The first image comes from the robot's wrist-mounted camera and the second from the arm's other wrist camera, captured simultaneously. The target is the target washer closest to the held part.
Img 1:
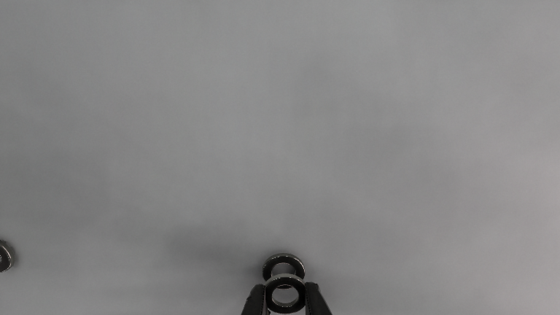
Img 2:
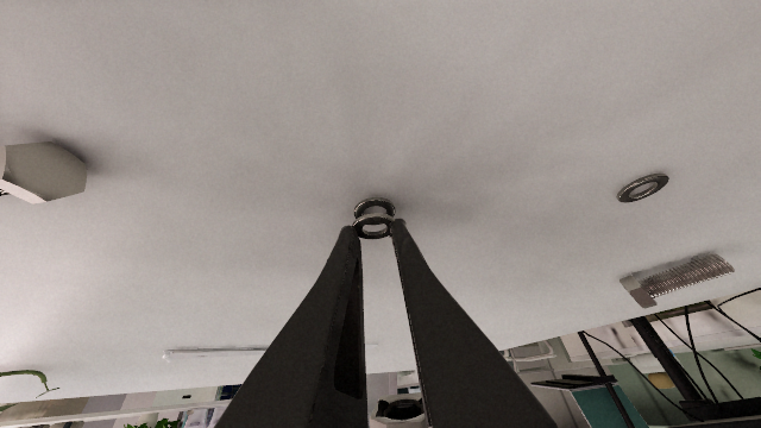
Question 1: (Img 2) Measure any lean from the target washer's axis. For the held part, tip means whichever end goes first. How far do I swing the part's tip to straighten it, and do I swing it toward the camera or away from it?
3.0°, away from the camera

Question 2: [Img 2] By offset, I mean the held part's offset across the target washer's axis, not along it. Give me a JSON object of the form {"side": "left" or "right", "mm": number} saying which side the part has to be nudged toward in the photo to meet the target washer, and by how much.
{"side": "right", "mm": 1}

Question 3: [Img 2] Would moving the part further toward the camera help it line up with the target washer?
No
